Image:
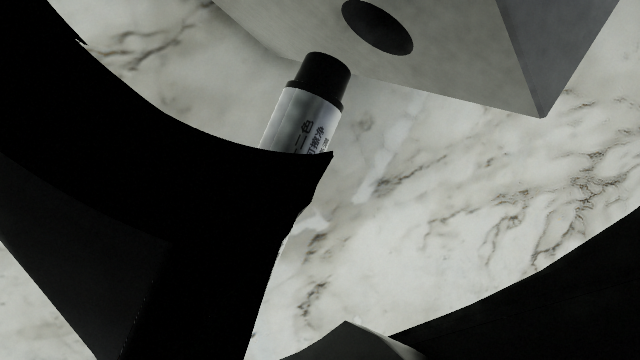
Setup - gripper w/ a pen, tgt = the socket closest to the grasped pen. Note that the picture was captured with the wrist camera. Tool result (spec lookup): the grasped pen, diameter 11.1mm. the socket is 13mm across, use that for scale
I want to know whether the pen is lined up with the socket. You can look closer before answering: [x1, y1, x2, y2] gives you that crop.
[220, 0, 460, 240]
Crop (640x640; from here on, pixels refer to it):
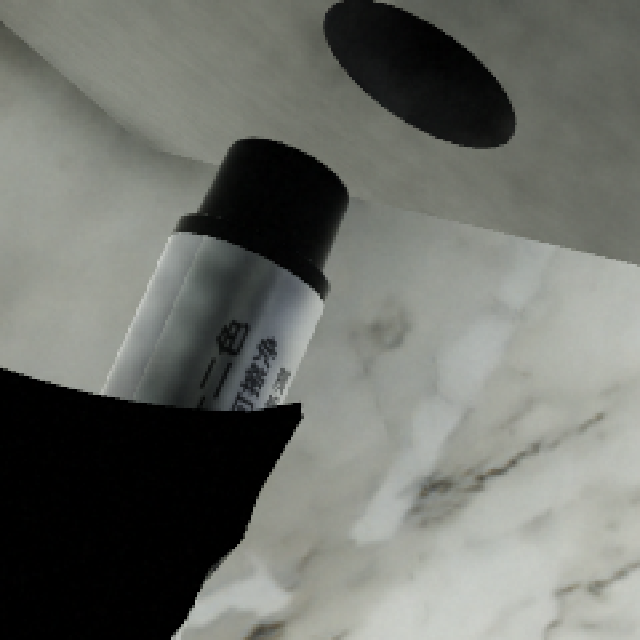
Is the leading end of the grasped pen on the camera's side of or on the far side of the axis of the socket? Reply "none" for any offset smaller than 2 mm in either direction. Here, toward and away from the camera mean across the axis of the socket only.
far side
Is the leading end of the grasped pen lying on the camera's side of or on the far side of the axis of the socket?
far side
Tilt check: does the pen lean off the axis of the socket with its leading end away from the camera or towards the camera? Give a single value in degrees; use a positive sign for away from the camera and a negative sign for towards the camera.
5
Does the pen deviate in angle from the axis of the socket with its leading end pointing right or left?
left
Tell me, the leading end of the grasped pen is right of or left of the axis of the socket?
left
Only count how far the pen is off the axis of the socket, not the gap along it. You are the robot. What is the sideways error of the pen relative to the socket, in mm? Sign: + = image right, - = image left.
-3.7 mm
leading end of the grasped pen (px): (291, 171)
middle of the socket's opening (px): (417, 79)
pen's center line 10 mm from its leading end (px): (232, 307)
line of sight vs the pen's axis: 69°
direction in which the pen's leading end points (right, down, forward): [0.39, -0.92, 0.06]
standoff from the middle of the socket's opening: 6.3 mm
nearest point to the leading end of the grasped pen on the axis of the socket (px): (360, 171)
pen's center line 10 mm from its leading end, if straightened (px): (213, 299)
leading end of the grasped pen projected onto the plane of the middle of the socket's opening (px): (341, 90)
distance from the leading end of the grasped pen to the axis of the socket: 8.9 mm
